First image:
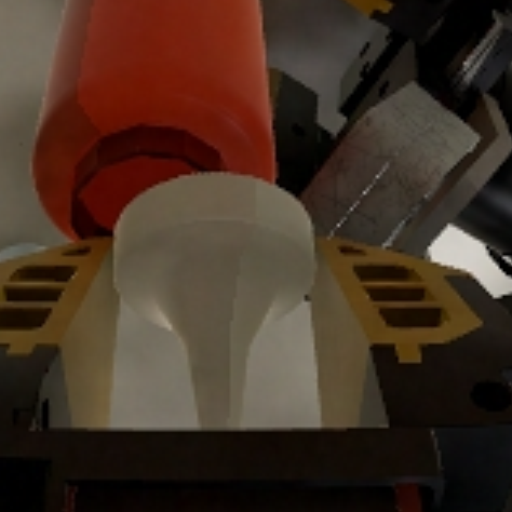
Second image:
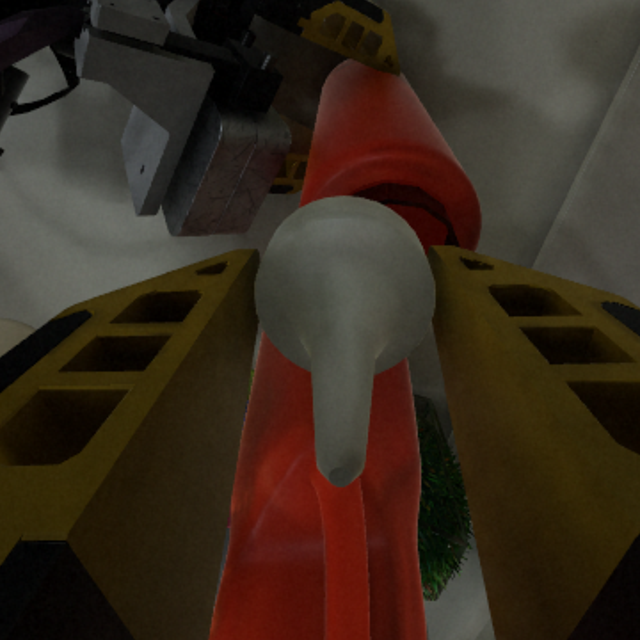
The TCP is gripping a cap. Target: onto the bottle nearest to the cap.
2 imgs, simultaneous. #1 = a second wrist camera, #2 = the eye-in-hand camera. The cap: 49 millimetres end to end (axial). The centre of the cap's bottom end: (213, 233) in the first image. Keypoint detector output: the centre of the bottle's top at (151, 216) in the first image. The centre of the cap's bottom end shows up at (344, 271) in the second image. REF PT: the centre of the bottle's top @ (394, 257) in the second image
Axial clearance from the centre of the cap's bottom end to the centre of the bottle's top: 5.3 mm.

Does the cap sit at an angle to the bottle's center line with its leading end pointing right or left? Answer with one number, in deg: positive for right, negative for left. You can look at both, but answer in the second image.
0
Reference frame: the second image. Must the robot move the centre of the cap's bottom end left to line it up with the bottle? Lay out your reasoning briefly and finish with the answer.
Leading end at (344, 271), bottle at (394, 257)
Gap along the axis ≈ 5.3 mm
Pushed straight on, it lands at (344, 257)
Its miss has a component of 49.2 px left
Scale that way ≈ 3.84 px/mm
Offset = 49.2 / 3.84 = 12.8 mm
=> no
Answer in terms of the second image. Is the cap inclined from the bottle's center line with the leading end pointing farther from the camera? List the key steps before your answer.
If it were straight, the cap would be seen about 40° from end-on
It's seen about 29° from end-on
Its back end leans 40 - 29 = 11° closer to the camera, so its leading end points farther from the camera
=> yes
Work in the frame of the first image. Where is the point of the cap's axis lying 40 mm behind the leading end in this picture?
(219, 408)
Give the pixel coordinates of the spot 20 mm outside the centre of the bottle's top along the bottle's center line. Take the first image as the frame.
(147, 284)
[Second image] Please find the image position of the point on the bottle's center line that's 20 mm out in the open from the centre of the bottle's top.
(405, 318)
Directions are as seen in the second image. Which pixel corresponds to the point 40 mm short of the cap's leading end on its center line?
(341, 411)
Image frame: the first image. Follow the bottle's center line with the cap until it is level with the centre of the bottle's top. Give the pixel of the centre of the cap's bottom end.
(213, 216)
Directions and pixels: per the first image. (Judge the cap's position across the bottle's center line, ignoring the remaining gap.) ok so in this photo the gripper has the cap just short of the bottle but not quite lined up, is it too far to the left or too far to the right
too far to the right
